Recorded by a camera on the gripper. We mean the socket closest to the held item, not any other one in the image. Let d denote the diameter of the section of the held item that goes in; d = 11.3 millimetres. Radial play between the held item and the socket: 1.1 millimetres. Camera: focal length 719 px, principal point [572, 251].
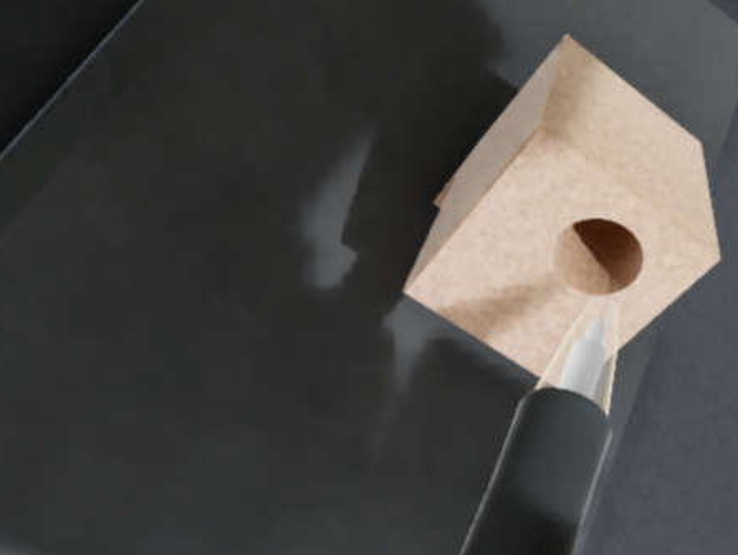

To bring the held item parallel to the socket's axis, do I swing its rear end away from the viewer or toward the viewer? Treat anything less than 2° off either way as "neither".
Toward
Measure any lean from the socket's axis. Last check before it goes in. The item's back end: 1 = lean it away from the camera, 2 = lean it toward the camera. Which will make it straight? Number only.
2
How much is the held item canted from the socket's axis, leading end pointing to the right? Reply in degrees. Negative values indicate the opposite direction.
+12
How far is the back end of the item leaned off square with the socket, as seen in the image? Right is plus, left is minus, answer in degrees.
-12°
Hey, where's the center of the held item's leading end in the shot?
[604, 305]
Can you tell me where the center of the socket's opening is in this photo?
[597, 258]
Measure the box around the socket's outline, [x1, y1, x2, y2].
[551, 218, 643, 295]
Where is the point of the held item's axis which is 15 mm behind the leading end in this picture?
[572, 399]
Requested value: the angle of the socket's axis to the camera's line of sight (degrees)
34°
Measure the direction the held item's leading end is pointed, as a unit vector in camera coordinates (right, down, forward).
[0.29, -0.70, 0.66]
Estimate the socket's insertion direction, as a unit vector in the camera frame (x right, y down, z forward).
[0.08, -0.55, 0.83]
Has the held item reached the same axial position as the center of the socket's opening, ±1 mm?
No
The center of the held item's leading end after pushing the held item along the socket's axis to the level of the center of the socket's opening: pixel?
[607, 258]
